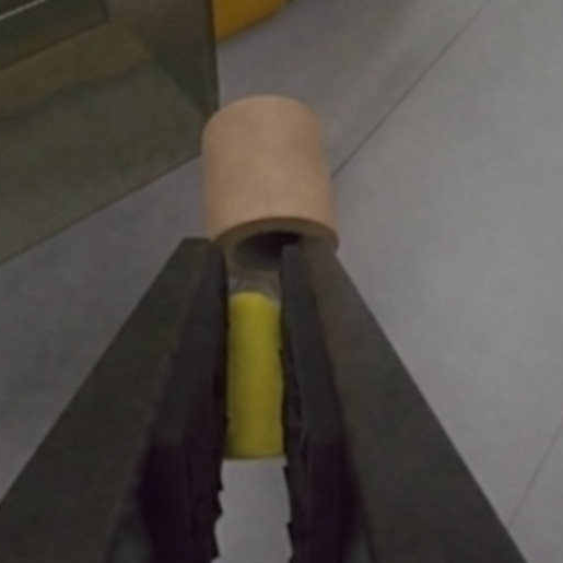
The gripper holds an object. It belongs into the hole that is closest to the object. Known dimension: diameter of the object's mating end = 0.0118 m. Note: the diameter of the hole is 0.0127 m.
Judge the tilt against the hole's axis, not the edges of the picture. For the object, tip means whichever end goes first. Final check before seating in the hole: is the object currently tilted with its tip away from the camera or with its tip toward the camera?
It is tilted with its tip 7° toward the camera.

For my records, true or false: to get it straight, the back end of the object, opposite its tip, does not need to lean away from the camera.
True

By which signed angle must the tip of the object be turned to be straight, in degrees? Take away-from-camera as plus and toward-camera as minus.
+7°

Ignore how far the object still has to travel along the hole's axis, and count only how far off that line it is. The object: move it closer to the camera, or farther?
Closer

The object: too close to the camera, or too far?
Too far

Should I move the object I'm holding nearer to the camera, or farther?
I should move it nearer.

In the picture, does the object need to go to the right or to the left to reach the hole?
It needs to go to the right.
